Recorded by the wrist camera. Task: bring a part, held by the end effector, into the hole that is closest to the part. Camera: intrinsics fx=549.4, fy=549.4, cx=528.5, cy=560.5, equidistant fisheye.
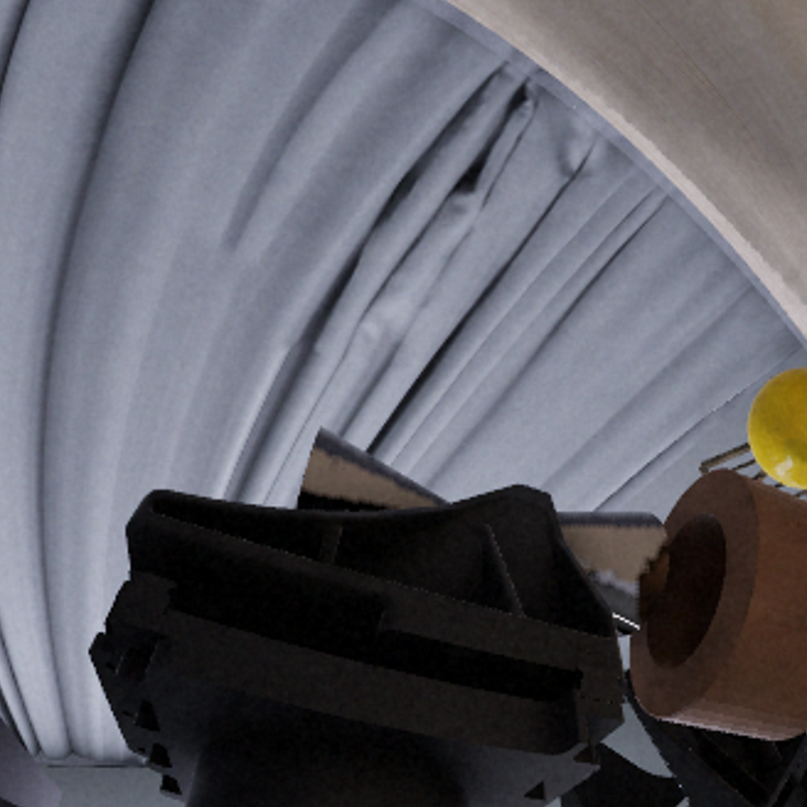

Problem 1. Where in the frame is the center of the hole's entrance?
(682, 590)
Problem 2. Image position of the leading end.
(630, 573)
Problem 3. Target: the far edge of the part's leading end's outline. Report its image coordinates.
(601, 565)
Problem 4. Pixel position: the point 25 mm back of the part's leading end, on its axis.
(570, 557)
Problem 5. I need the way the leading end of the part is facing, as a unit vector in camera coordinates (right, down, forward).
[0.90, 0.23, 0.37]
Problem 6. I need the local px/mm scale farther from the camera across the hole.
1.3
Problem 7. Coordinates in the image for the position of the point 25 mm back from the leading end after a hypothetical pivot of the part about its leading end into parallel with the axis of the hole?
(565, 554)
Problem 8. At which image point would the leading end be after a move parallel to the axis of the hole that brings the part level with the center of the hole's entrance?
(651, 579)
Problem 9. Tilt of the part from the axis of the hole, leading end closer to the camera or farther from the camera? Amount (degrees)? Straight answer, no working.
13° farther
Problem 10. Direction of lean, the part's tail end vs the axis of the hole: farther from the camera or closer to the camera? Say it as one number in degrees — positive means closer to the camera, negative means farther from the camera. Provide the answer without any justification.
13
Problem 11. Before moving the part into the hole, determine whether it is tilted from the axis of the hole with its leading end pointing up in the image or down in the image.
Up
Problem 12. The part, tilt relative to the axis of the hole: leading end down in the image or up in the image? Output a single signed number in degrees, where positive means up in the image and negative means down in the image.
2
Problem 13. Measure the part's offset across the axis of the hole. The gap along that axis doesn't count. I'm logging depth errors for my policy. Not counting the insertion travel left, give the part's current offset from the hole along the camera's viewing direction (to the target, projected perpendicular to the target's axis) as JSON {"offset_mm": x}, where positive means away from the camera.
{"offset_mm": 29.2}
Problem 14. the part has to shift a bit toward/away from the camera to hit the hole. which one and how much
toward, 29.2 mm
